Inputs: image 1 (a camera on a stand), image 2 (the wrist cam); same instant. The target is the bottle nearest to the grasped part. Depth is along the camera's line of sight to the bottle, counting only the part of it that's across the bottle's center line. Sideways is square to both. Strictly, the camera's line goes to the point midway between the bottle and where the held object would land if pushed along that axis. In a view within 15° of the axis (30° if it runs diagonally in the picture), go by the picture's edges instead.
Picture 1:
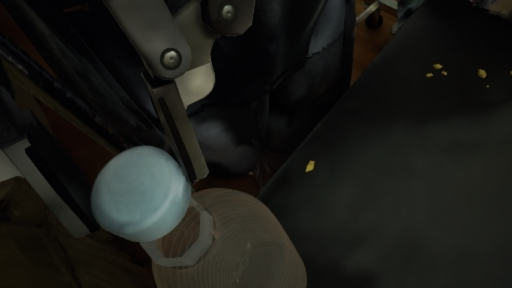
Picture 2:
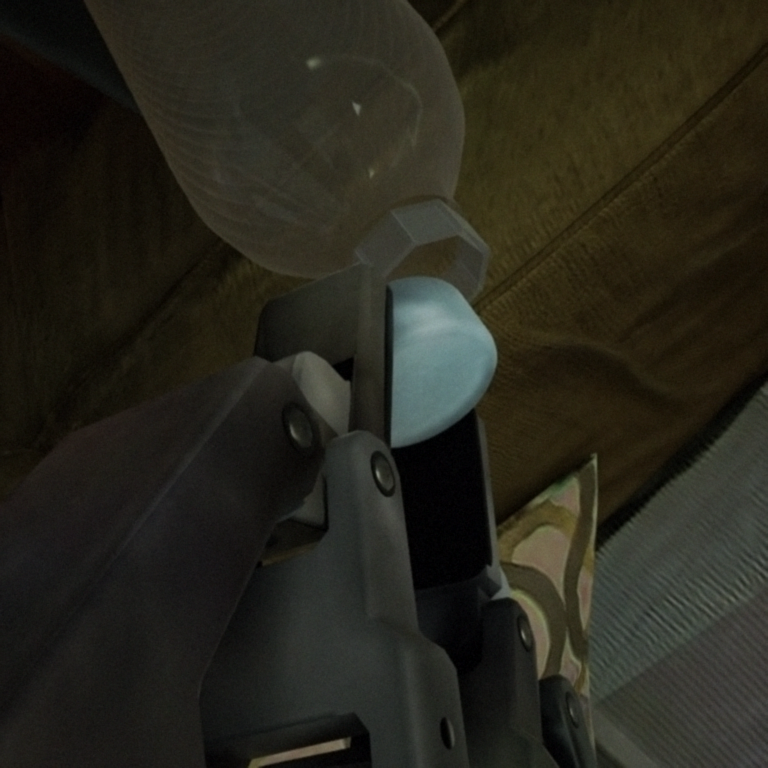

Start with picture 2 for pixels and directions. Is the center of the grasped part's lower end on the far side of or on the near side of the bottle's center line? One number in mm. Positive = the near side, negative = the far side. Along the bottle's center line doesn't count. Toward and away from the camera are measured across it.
-1.6
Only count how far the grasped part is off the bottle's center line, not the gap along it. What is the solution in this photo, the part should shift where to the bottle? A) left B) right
B
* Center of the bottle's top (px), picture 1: (172, 227)
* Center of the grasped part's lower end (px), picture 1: (151, 198)
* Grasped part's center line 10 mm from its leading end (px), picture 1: (136, 188)
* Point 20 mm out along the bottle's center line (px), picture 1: (142, 210)
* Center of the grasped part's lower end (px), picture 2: (391, 342)
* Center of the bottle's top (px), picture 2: (431, 285)
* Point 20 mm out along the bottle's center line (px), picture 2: (486, 360)
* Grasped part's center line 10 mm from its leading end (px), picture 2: (415, 380)
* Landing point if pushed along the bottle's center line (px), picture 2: (382, 327)
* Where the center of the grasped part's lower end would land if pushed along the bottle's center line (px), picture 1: (156, 202)
